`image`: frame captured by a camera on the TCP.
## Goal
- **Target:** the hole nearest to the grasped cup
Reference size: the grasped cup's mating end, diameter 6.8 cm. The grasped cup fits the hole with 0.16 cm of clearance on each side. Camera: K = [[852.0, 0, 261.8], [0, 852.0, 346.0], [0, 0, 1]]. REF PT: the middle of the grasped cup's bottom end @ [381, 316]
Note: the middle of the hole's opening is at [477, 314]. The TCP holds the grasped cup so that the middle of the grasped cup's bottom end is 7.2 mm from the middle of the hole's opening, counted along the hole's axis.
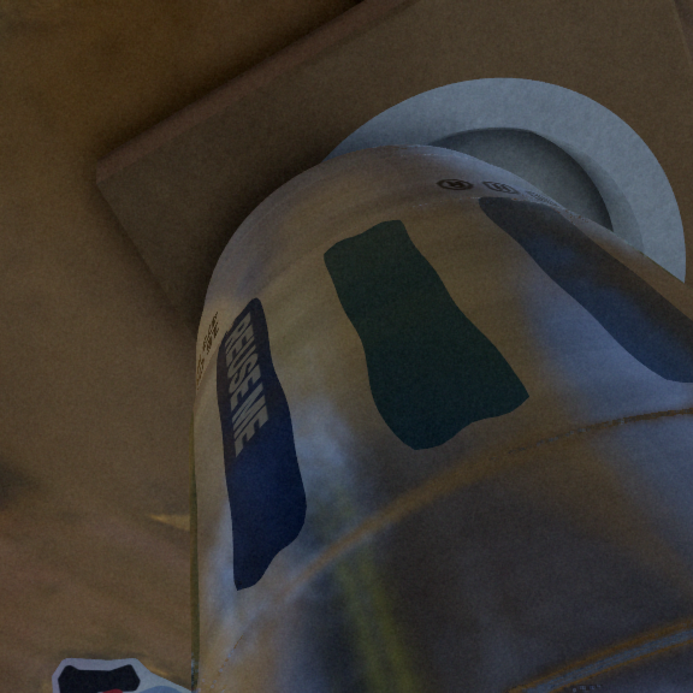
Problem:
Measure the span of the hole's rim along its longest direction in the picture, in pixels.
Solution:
372 px

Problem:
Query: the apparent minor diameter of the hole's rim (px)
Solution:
319 px

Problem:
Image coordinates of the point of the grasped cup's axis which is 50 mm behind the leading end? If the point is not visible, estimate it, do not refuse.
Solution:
[473, 502]

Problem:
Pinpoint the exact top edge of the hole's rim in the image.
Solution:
[495, 127]

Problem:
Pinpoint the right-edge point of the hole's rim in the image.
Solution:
[643, 304]

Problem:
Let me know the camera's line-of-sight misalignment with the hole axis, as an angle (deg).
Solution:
30°

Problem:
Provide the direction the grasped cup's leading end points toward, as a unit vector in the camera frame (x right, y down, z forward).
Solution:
[-0.13, -0.53, 0.84]

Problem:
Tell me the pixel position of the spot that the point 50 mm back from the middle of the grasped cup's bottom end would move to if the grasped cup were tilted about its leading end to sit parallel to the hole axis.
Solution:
[498, 440]

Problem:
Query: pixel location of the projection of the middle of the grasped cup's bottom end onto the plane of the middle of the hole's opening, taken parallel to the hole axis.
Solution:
[369, 304]

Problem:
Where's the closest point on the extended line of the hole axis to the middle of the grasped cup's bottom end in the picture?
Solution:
[493, 326]

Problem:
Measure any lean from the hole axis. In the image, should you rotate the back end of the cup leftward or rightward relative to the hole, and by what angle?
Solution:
Rightward, 2°

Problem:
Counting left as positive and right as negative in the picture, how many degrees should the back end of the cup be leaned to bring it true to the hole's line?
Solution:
-2°

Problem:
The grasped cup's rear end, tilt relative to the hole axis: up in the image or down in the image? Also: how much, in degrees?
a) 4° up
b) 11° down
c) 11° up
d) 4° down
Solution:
b

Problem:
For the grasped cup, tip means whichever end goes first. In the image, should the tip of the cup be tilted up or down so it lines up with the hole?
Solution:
down

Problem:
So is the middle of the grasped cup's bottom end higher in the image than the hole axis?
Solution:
yes
